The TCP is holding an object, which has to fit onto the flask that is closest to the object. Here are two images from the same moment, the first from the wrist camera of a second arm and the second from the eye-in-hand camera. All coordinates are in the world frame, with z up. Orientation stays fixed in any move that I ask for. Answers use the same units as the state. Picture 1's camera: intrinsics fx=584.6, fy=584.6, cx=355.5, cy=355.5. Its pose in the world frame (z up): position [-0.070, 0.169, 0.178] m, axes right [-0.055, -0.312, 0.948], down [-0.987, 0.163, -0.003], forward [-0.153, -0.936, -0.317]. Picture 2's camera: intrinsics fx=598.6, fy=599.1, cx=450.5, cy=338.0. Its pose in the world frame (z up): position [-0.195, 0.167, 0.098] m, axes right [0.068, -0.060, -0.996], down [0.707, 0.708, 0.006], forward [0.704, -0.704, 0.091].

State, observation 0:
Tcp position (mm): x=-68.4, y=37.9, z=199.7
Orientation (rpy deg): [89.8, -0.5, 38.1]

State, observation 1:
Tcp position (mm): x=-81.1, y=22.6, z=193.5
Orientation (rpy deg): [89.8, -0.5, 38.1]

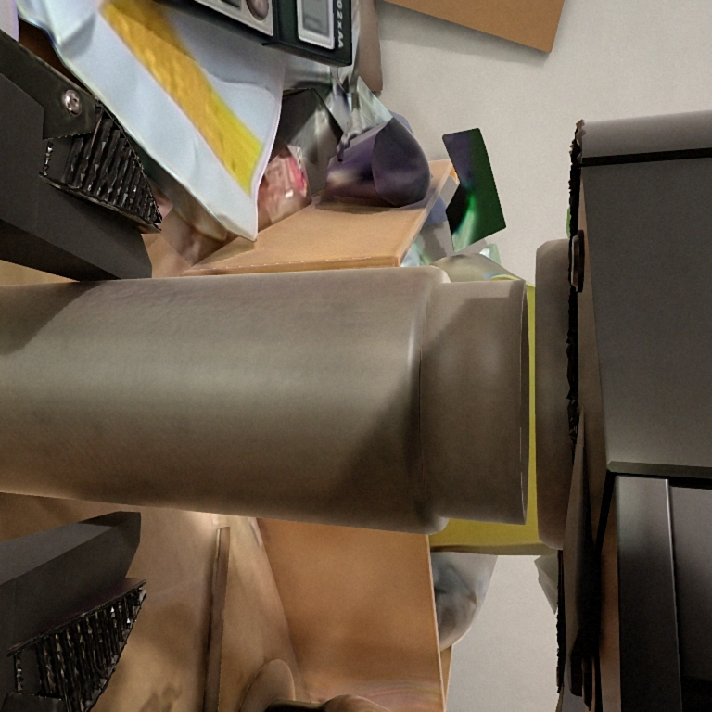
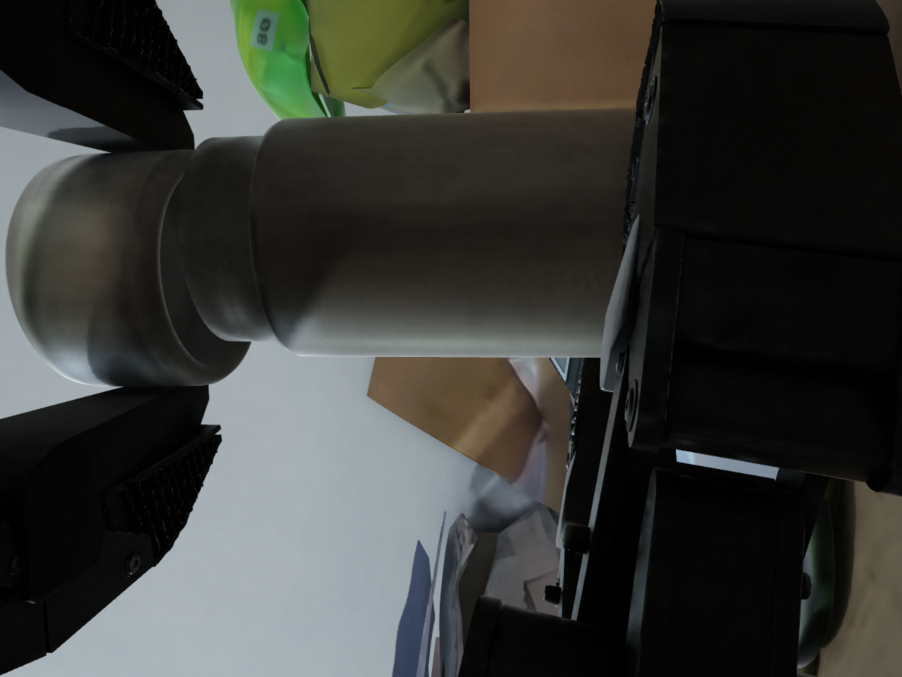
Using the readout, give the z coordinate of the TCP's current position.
193.5 mm
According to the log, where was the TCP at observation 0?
x=-68.4, y=37.9, z=199.7
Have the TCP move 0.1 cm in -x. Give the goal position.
x=-82.1, y=22.6, z=193.5
